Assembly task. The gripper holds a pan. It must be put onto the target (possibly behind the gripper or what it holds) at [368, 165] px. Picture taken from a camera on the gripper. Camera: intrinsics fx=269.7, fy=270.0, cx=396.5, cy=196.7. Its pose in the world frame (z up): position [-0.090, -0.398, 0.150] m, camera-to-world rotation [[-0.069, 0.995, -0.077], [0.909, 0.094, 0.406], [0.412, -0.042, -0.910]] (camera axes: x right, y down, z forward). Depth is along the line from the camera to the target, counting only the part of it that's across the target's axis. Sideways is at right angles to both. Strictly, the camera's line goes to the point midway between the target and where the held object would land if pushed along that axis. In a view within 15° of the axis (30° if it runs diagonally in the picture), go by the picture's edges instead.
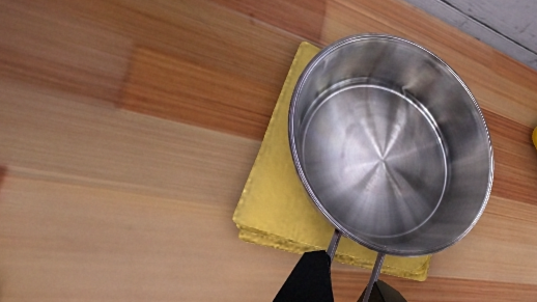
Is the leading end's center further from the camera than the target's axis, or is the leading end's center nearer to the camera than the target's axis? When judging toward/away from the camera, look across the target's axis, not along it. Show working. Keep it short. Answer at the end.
Leading end at [382, 159], target at [368, 165]
Gap along the axis ≈ 8.8 mm
Pushed straight on, it lands at [377, 162]
Its miss has a component of 9.2 px further from the camera
Scale that way ≈ 1.65 px/mm
Offset = 9.2 / 1.65 = 5.6 mm
=> Further
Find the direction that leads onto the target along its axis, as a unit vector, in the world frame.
[0.00, 0.00, -1.00]
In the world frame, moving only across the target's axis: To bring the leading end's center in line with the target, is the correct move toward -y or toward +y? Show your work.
Move toward the bottom of the picture ≈ -0.3 mm, along [0.85, 0.53, 0.00]
Move further from the camera ≈ -5.6 mm, along [-0.53, 0.85, 0.00]
y: -0.3 × 0.53 + -5.6 × 0.85 = -4.9 mm
=> -y
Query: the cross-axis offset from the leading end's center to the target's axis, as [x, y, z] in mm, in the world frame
[2.6, -4.9, 0.0]
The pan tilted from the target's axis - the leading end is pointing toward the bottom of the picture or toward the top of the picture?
Down
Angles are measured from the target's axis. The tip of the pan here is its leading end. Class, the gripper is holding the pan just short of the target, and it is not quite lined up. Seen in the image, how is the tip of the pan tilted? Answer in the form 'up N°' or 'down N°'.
down 5°
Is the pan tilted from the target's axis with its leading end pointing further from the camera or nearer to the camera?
Nearer
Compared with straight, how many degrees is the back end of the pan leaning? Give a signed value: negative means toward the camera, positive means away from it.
+6°
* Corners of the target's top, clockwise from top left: [301, 35], [464, 123], [425, 276], [226, 227]
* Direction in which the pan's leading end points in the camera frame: [-0.46, 0.16, 0.88]
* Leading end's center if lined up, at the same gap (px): [373, 162]
